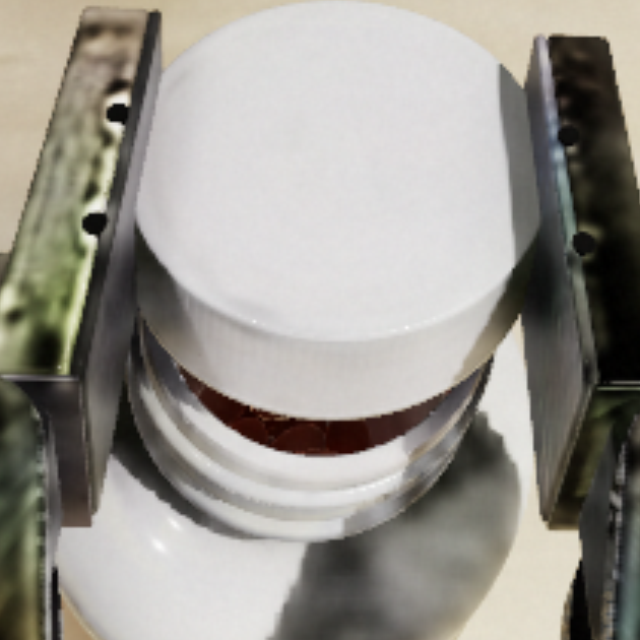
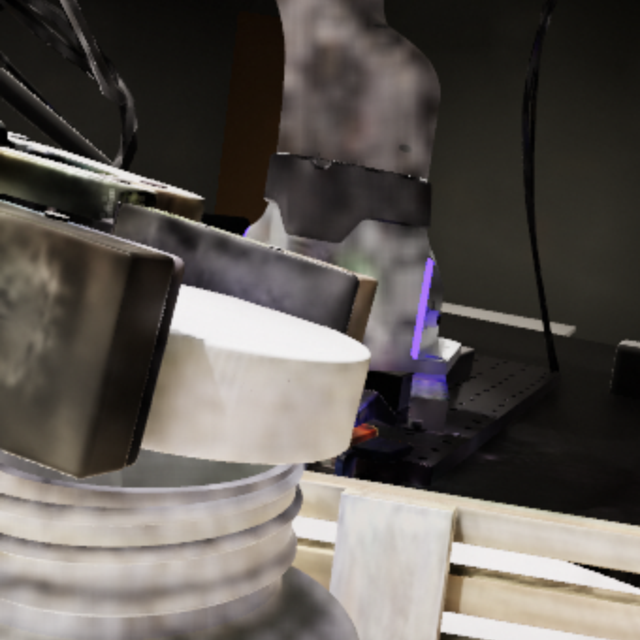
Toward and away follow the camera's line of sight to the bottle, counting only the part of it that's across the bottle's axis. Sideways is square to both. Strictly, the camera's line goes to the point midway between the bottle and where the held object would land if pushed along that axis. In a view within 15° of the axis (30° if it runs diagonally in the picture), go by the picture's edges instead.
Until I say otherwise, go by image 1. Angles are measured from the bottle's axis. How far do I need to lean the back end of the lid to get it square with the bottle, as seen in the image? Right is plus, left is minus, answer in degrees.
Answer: 6.2°

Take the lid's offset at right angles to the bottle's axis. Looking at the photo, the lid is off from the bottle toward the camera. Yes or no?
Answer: No

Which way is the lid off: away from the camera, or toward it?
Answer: away

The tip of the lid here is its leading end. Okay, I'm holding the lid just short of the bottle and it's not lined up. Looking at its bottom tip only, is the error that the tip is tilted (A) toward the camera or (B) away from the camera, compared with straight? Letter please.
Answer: A

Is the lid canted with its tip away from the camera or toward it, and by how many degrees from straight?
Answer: Tip toward the camera, 5.8°

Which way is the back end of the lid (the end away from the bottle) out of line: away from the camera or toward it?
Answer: Away from the camera
